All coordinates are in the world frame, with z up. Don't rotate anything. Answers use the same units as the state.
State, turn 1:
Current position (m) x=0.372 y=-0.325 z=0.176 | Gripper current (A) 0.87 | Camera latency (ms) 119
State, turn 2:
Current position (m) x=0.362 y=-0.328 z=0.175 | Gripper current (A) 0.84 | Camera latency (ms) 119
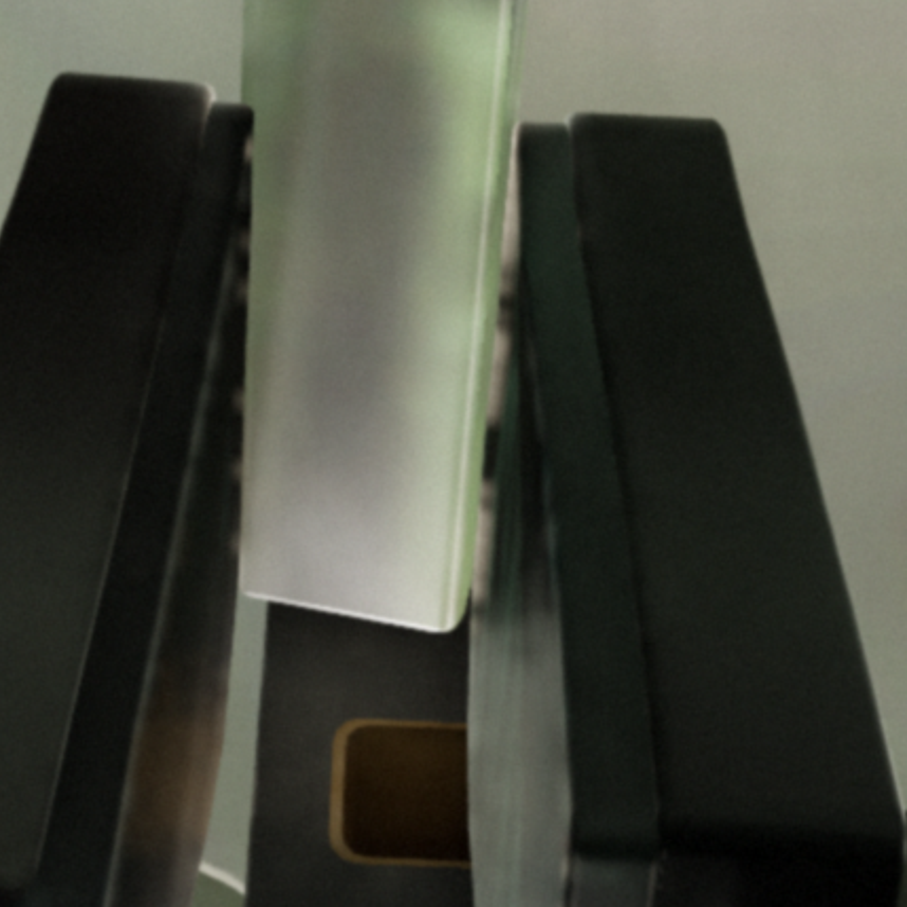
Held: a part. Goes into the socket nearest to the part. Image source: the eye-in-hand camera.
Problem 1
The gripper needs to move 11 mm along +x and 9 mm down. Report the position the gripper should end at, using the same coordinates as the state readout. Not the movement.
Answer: x=0.373 y=-0.328 z=0.166
